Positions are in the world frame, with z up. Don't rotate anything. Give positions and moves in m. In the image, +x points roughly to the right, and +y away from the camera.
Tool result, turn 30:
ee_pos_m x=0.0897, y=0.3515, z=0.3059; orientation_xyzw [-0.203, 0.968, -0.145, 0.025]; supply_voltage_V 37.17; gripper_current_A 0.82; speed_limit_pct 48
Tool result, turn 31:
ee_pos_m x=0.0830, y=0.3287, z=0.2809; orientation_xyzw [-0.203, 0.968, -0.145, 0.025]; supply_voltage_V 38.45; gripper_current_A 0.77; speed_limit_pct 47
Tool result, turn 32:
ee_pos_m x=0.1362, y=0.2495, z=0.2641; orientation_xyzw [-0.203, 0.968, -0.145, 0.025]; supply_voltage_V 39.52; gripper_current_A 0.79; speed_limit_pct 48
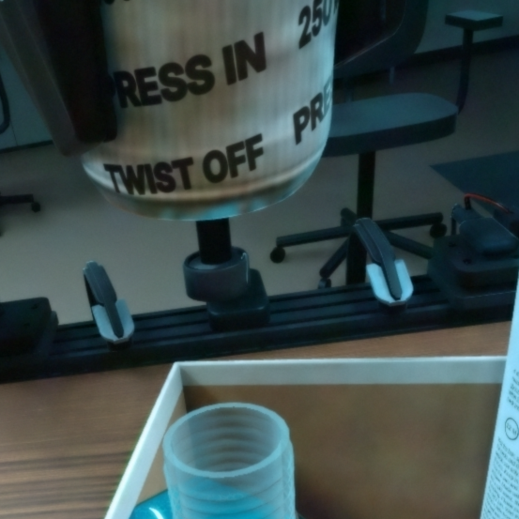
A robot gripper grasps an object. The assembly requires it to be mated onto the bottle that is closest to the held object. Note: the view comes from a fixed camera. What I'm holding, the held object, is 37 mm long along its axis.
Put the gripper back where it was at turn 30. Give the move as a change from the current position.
x=-0.0465, y=0.1020, z=0.0418
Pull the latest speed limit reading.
48%
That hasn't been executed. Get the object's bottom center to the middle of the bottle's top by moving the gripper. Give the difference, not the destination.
x=-0.0010, y=0.0030, z=-0.0478
